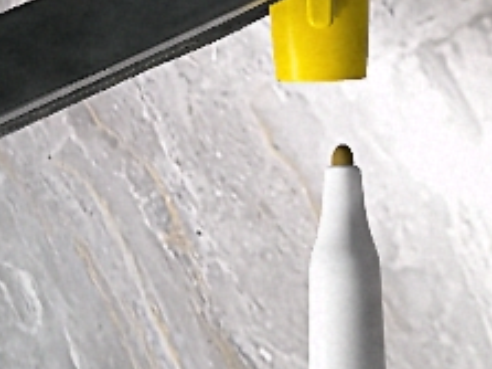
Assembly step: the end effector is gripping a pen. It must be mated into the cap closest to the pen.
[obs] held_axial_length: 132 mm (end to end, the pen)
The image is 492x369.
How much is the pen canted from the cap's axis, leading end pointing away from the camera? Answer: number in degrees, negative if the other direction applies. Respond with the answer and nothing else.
16
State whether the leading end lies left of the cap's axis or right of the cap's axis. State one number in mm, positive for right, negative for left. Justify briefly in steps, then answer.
Leading end at (342, 143), cap at (321, 78)
Gap along the axis ≈ 6.9 mm
Pushed straight in, it lands at (340, 82)
Its miss has a component of 19.0 px right
Scale that way ≈ 8.62 px/mm
Offset = 19.0 / 8.62 = 2.2 mm
Answer: 2.2
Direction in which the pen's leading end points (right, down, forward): [-0.03, -0.99, 0.14]
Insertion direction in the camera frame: [-0.02, -0.99, -0.14]
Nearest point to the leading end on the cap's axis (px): (323, 136)
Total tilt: 16°
